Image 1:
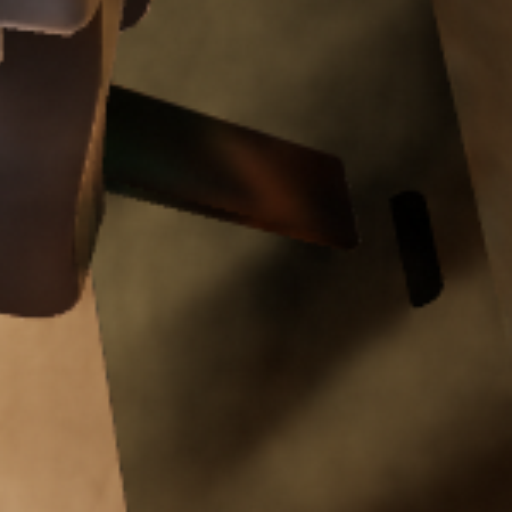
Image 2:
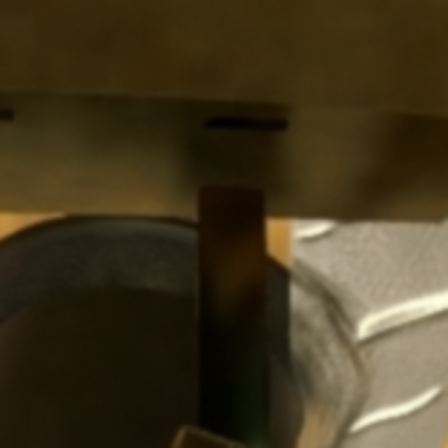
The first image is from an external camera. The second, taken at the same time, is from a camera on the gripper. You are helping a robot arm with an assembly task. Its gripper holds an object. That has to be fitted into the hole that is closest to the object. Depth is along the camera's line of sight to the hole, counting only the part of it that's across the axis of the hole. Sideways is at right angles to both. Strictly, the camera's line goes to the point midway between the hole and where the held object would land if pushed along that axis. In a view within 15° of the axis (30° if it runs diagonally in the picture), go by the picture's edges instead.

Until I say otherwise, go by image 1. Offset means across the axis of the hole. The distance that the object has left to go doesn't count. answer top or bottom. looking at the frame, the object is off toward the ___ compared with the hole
top

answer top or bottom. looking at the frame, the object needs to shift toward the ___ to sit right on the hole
bottom

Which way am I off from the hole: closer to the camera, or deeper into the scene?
Deeper into the scene.

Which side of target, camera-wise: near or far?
Far.

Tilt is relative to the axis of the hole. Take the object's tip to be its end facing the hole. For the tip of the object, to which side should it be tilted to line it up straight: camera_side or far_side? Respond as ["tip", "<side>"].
["tip", "far_side"]

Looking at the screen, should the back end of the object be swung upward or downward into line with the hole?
upward

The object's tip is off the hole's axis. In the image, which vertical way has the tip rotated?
Up

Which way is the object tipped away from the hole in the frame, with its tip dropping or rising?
rising
